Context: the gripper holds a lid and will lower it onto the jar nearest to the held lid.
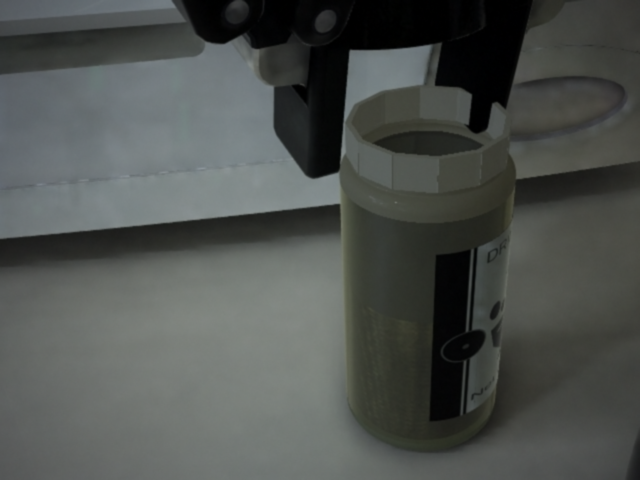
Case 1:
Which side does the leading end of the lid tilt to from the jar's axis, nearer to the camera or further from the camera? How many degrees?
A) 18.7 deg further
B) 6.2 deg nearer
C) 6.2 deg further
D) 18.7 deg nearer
B

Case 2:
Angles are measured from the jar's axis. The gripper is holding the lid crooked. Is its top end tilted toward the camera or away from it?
away

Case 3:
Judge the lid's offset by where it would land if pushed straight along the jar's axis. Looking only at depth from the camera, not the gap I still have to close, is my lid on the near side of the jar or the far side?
It's on the far side.

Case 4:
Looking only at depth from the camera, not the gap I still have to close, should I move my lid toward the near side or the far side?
Toward the near side.

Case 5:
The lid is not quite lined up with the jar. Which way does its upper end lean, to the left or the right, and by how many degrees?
To the left, 3.4°

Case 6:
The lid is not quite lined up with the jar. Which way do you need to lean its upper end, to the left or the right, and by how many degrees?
To the right, 3.4°
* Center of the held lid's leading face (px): [391, 22]
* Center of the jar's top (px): [428, 119]
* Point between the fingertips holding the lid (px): [389, 137]
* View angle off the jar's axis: 63.8 deg
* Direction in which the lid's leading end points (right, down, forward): [0.09, 0.88, 0.46]
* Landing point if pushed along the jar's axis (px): [391, 105]
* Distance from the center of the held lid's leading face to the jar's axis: 1.14 cm
